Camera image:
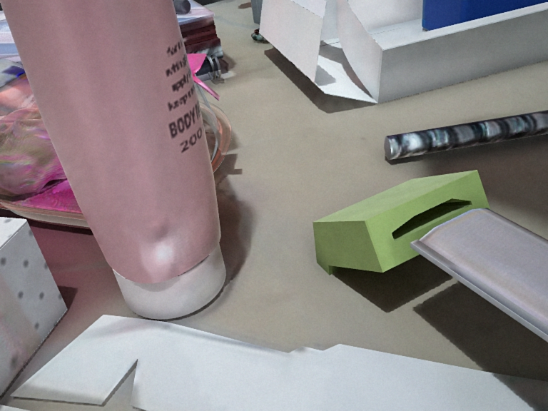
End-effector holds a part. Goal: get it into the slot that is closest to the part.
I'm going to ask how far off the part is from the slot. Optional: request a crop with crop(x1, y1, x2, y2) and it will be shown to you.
crop(338, 110, 548, 320)
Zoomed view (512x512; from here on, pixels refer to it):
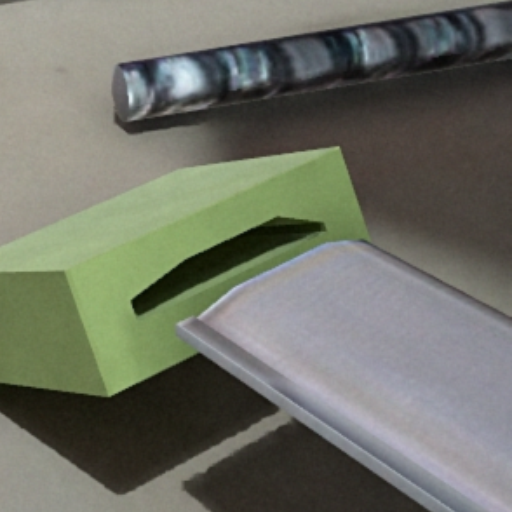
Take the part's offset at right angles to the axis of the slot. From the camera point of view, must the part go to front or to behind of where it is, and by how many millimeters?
To behind, 1.6 mm
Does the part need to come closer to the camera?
No.
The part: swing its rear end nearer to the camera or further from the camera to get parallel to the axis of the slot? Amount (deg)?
nearer, 11 degrees
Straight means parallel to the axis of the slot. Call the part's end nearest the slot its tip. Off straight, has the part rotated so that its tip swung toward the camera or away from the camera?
Toward the camera
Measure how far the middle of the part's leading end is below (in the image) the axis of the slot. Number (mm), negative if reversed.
+2.7
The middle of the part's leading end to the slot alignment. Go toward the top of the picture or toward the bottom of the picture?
up
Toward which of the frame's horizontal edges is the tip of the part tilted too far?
Toward the top edge
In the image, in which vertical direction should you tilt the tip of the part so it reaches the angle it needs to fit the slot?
Down
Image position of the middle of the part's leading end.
(271, 278)
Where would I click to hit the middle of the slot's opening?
(229, 258)
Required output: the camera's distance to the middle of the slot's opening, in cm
19.0 cm
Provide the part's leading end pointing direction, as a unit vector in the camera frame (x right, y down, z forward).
[-0.49, -0.41, 0.77]
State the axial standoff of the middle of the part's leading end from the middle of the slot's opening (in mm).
10.5 mm
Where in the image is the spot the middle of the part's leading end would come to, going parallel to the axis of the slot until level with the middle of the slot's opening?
(220, 279)
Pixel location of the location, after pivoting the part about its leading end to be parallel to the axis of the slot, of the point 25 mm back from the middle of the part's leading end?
(422, 276)
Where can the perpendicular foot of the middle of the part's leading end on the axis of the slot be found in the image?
(281, 256)
